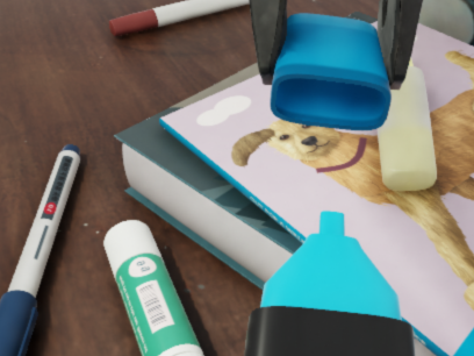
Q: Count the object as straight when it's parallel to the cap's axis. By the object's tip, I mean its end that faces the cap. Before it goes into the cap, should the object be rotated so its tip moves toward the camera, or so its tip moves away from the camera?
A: It should be rotated so its tip moves away from the camera.
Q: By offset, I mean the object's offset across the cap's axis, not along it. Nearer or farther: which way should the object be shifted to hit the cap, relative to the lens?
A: Nearer
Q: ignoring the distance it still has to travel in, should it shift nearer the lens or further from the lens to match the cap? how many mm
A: nearer the lens, 5.8 mm
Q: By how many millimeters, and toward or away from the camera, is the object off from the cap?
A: 5.8 mm away from the camera.
